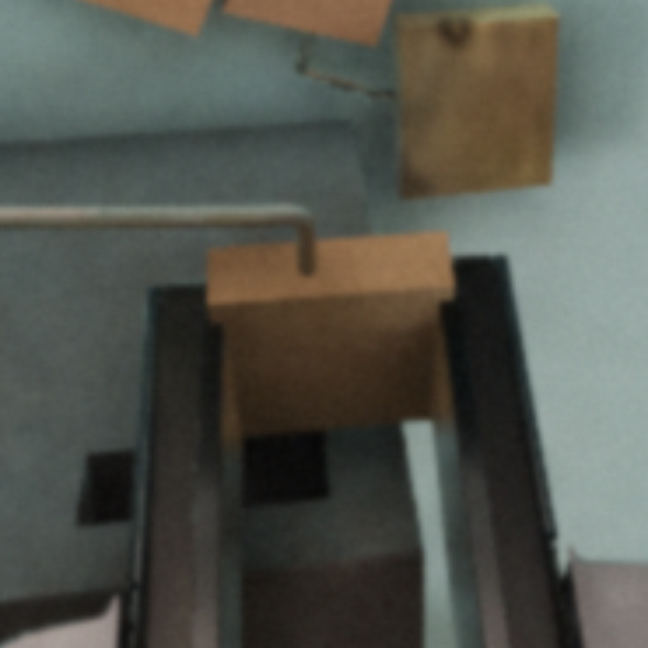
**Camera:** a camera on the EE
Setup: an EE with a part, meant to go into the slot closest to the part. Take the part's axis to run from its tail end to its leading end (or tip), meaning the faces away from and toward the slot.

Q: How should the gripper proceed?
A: Tilt the part's tail end 19.9° away from the camera, pivoting on its leading end. Shift the part 13 mm left. Then push it straight in.
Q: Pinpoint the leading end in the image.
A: (335, 401)
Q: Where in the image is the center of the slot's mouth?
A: (206, 475)
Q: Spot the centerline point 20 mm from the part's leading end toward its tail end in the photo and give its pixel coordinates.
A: (331, 295)
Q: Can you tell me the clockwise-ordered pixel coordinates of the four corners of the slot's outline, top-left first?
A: (86, 454), (325, 428), (331, 498), (74, 527)
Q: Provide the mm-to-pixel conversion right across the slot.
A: 10.2
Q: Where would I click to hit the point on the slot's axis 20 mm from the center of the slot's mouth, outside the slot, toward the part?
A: (192, 315)
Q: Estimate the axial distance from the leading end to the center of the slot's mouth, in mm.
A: 6
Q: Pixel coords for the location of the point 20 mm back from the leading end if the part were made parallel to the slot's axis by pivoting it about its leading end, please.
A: (330, 237)
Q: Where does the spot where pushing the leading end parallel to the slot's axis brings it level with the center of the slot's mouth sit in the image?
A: (336, 450)
